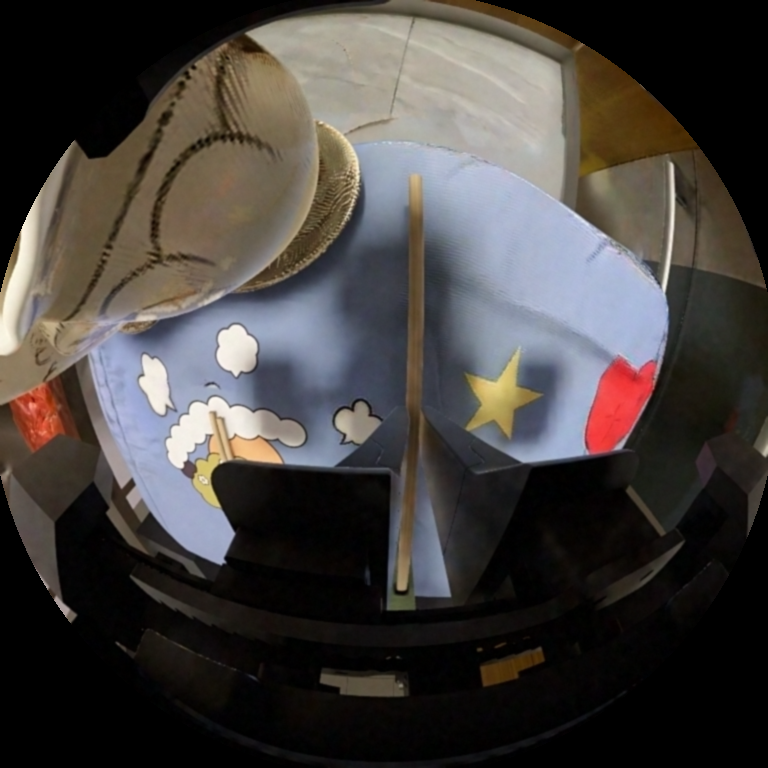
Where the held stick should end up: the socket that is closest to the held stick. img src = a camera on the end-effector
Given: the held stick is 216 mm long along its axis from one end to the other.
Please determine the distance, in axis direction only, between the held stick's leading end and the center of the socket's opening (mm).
1.5 mm
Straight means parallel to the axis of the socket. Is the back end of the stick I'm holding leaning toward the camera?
No.
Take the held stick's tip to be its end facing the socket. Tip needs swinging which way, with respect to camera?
Away from the camera.
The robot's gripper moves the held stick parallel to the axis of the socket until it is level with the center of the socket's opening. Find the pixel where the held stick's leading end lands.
[401, 587]
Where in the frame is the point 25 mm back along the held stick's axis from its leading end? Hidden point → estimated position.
[403, 567]
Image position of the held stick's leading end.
[401, 587]
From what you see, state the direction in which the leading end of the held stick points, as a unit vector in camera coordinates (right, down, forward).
[0.00, 0.96, 0.29]
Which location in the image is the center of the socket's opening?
[401, 588]
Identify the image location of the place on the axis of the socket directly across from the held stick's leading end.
[401, 588]
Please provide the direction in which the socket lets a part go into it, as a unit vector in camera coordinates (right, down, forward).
[-0.08, 0.91, 0.41]
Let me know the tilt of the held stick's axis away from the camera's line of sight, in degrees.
30 degrees
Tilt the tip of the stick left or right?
Left
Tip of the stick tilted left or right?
Right
